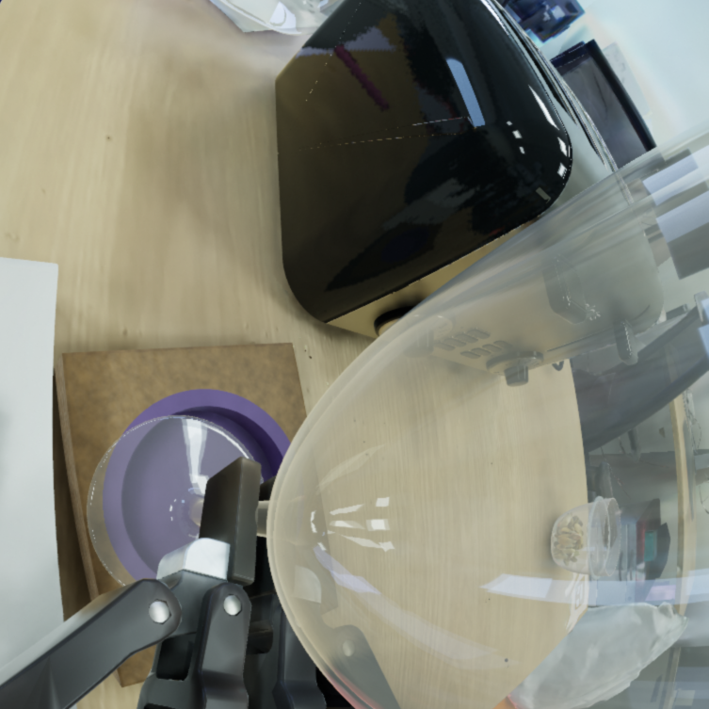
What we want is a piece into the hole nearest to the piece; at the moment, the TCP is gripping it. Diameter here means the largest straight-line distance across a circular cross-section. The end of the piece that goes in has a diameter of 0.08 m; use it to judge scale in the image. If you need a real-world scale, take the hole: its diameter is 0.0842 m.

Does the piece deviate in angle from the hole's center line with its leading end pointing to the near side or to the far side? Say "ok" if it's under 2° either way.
ok
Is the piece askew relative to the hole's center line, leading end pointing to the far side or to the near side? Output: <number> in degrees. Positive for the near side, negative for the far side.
-1
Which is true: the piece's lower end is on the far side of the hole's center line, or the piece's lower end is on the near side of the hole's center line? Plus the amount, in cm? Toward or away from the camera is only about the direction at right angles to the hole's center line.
Near side, 1.73 cm
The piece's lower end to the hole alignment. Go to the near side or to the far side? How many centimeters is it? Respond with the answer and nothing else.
Far side, 1.73 cm
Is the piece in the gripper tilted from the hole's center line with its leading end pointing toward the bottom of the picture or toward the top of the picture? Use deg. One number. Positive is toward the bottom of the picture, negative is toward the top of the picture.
1
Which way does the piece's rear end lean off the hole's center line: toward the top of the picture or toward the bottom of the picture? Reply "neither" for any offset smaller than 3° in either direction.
neither
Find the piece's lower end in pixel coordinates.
[183, 510]
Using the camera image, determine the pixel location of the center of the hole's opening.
[214, 499]
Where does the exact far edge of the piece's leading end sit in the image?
[266, 517]
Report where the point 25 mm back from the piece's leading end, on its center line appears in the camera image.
[208, 513]
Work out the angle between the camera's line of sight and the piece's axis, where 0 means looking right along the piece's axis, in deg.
22°
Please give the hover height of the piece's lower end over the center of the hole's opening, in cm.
0.74 cm
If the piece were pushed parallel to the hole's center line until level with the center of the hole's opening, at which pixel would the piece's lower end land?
[176, 510]
